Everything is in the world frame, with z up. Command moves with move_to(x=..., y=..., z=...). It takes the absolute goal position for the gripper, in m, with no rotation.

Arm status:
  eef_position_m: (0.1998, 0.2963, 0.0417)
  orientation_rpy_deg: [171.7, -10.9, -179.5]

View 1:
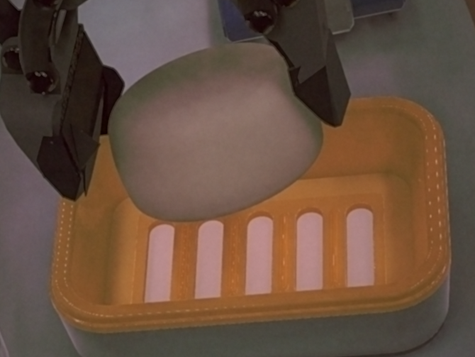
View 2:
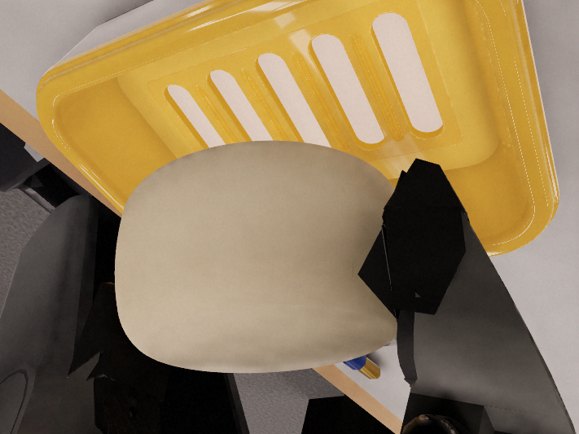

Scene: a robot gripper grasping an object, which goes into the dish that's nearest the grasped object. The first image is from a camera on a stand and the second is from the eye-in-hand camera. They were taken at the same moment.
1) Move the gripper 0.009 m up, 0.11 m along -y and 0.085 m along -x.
move_to(x=0.1148, y=0.1863, z=0.0507)
